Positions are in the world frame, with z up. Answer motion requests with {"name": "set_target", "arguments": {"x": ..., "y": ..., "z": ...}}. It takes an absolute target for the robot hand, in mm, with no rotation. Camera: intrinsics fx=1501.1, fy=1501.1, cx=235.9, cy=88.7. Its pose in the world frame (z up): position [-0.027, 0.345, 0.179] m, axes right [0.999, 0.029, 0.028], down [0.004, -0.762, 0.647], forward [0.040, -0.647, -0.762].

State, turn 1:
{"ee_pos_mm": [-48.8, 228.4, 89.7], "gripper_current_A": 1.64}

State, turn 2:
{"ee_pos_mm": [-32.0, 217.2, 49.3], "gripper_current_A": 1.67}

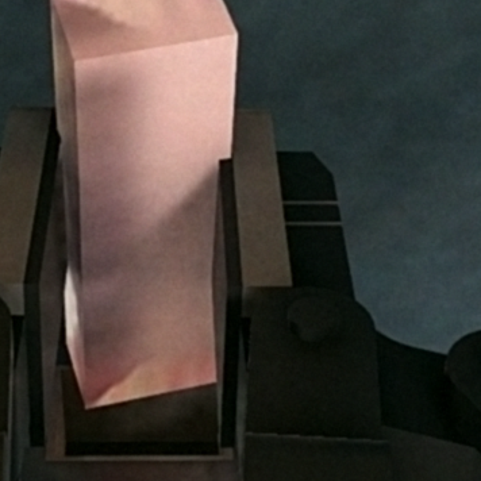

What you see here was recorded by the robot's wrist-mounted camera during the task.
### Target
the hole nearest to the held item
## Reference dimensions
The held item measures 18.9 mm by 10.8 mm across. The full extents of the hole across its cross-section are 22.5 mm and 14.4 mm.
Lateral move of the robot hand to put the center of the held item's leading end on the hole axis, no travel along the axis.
{"name": "set_target", "arguments": {"x": -32.3, "y": 217.2, "z": 55.2}}

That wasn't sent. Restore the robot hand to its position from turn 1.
{"name": "set_target", "arguments": {"x": -48.8, "y": 228.4, "z": 89.7}}

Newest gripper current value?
1.67 A

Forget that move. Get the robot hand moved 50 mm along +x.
{"name": "set_target", "arguments": {"x": 18.0, "y": 217.2, "z": 49.3}}
